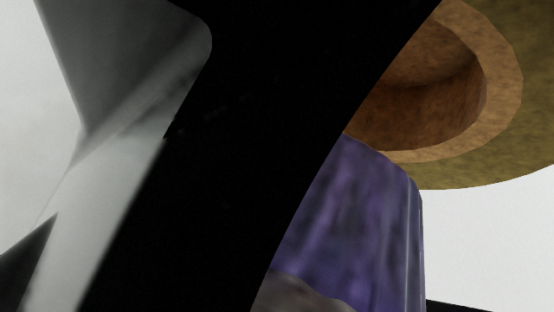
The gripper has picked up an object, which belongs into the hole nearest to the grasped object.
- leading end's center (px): [330, 154]
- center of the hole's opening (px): [350, 86]
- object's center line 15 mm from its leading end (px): [288, 244]
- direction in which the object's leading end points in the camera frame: [0.43, -0.88, 0.20]
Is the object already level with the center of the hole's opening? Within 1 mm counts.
no
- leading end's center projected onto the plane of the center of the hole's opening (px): [351, 77]
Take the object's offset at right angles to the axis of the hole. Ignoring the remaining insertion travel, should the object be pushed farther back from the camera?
Yes.
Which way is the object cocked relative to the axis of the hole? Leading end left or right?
right
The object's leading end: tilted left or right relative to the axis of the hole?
right
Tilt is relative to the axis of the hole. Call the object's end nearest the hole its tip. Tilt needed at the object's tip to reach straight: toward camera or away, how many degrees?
Away, 12°
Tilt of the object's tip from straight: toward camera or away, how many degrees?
Toward, 12°
